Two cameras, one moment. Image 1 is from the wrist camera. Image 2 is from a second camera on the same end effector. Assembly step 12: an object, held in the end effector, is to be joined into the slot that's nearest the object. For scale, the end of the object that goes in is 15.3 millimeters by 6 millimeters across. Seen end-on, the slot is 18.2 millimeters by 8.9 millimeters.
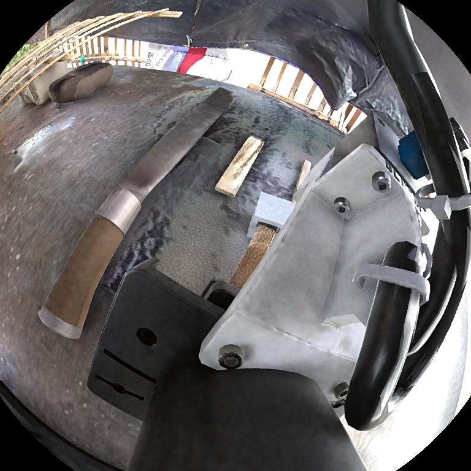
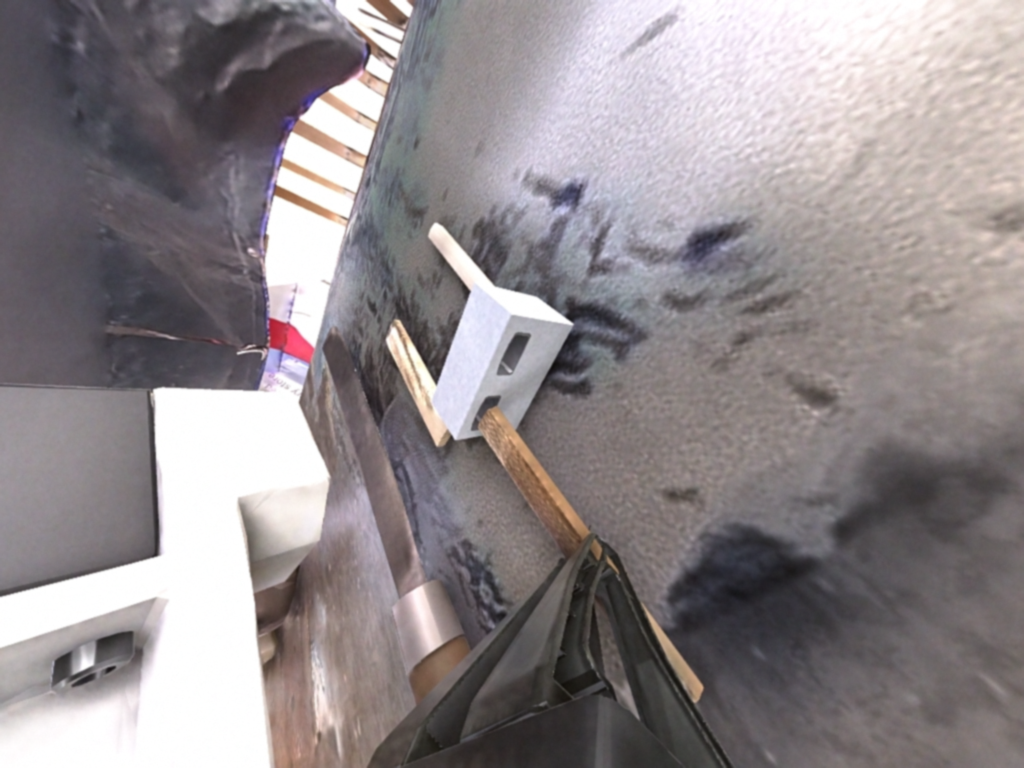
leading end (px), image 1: [267, 228]
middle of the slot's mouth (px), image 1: [268, 227]
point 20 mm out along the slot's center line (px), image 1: [263, 247]
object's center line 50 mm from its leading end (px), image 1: [240, 281]
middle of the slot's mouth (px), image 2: [485, 413]
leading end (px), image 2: [486, 417]
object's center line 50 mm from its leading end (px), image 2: [556, 515]
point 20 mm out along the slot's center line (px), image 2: [509, 445]
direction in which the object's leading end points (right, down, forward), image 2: [-0.57, -0.73, 0.37]
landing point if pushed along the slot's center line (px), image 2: [484, 414]
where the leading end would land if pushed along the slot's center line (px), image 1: [268, 227]
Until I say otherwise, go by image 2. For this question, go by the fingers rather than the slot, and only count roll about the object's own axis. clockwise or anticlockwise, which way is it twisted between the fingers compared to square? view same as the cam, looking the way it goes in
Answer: anticlockwise
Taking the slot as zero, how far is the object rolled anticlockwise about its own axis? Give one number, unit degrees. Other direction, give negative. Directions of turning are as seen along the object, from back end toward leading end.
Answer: +10
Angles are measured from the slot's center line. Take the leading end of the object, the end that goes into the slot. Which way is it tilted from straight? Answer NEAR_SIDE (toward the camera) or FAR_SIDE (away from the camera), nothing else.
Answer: NEAR_SIDE
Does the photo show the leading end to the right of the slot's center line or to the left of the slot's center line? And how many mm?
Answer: left, 0.3 mm
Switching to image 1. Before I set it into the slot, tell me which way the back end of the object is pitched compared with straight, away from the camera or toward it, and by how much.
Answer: Away from the camera by 7°
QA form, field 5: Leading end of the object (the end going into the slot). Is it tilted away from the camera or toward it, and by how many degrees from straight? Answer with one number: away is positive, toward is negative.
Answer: -7°
